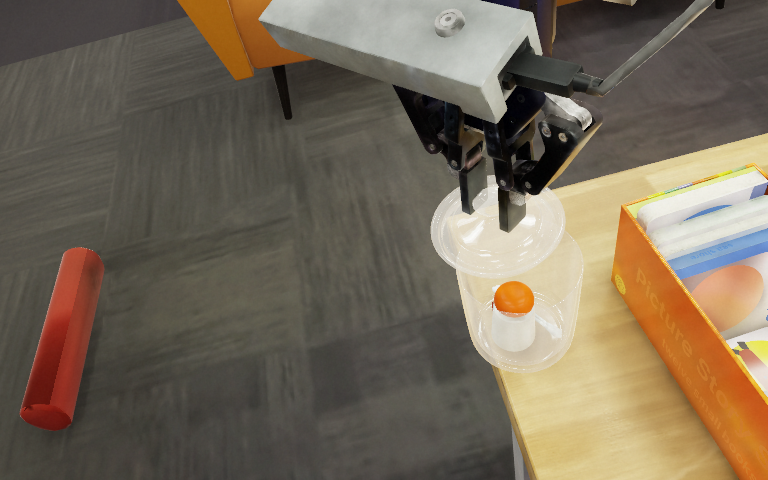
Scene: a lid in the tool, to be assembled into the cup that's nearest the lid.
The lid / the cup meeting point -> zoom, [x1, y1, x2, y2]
[340, 110, 660, 430]
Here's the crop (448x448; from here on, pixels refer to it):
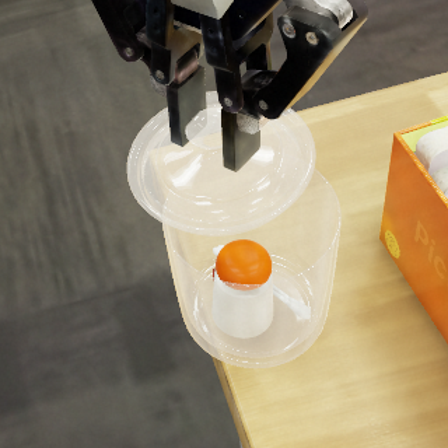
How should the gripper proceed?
Tilt the lid's back end 3.6 deg right, pivoting on its bottom. Move the lid 0.013 m right and 0.016 m toward the camera. Then slide it straight in.
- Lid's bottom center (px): (221, 170)
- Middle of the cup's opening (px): (249, 213)
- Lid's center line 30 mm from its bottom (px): (214, 131)
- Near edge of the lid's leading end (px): (223, 236)
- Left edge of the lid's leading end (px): (140, 178)
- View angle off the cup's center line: 38.1 deg
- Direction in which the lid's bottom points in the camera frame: [0.24, 0.63, 0.74]
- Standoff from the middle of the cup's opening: 0.016 m
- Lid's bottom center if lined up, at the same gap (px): (249, 193)
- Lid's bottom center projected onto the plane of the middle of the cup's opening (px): (222, 190)
